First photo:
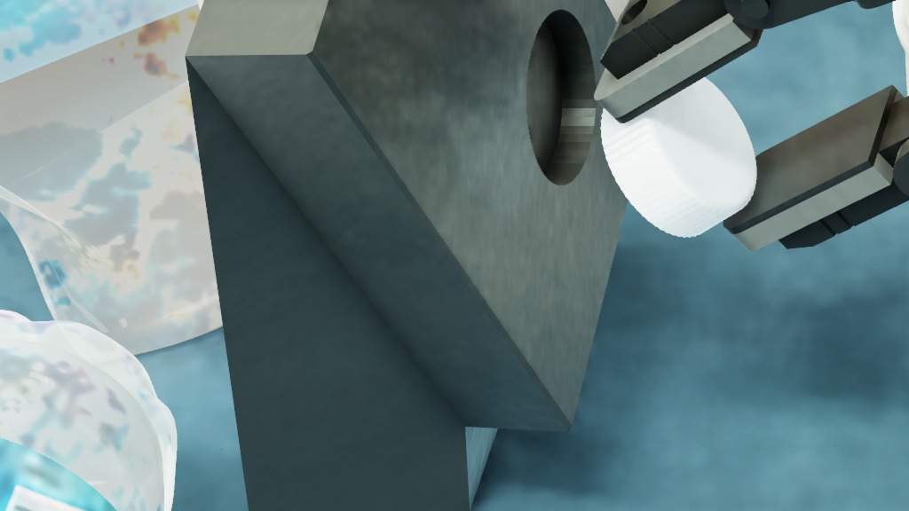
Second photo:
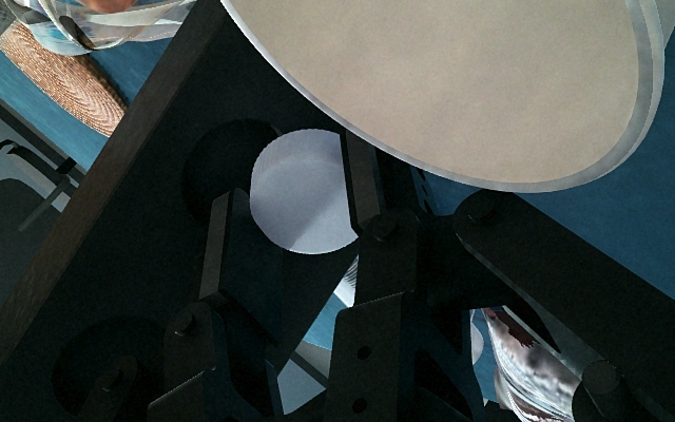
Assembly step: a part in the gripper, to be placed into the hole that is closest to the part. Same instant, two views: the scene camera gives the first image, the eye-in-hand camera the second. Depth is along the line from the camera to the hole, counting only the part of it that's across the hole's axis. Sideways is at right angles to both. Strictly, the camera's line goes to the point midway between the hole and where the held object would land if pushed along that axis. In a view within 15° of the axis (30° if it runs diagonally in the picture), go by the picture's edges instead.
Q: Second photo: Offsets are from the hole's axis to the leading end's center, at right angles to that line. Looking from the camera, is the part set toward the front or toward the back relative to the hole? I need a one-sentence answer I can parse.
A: It is set toward the back.
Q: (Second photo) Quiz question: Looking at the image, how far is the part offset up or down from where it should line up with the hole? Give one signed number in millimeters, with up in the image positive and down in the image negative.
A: +11.2 mm
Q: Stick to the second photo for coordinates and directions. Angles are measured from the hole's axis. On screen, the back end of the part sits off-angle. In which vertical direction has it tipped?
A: Down
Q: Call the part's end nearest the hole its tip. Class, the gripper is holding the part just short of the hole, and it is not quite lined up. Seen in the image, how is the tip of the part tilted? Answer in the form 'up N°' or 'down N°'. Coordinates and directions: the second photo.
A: up 28°
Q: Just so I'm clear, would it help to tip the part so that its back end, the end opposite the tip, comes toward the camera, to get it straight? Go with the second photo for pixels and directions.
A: No
